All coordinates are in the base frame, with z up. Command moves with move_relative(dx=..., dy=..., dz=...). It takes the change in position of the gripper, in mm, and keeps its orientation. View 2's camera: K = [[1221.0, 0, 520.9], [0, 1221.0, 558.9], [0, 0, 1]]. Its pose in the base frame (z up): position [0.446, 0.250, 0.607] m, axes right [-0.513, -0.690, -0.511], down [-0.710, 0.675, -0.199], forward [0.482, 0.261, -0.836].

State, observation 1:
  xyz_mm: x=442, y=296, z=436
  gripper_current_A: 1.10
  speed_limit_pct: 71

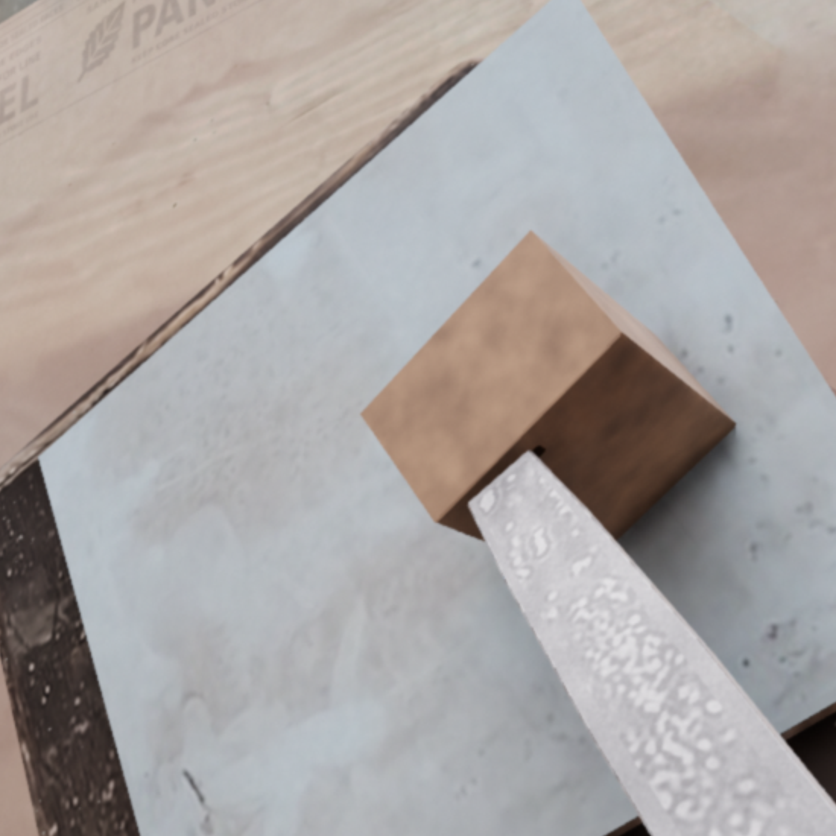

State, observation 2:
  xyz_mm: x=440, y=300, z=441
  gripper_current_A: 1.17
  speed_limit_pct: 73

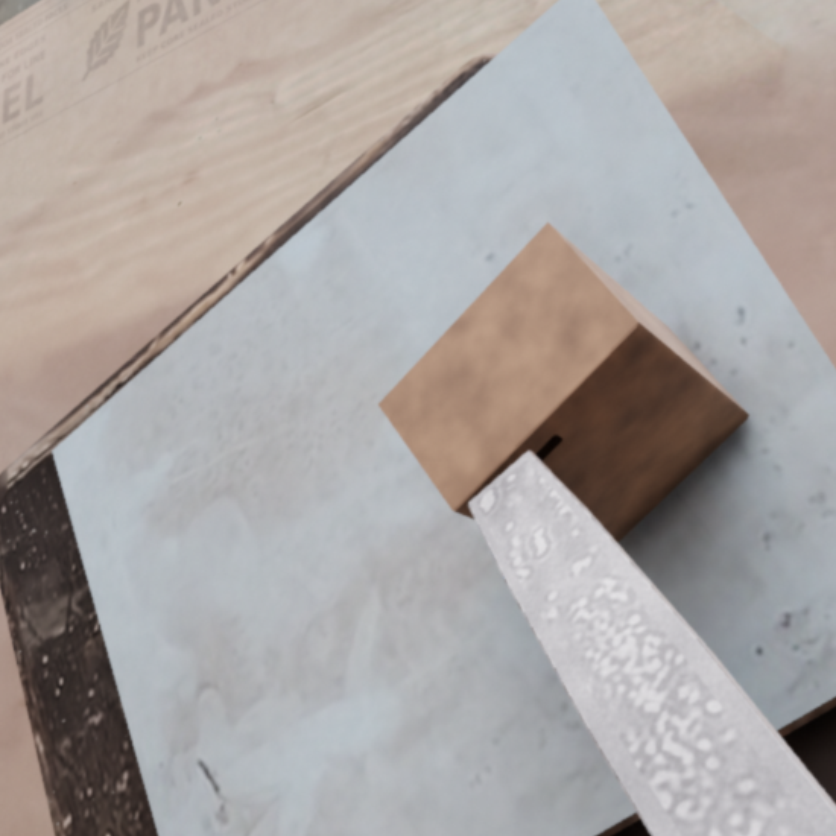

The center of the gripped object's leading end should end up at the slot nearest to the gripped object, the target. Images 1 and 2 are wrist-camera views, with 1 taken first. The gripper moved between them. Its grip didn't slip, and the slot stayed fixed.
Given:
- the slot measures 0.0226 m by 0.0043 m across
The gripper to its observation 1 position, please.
move_relative(dx=2, dy=-4, dz=-5)
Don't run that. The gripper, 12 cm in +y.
move_relative(dx=0, dy=120, dz=0)
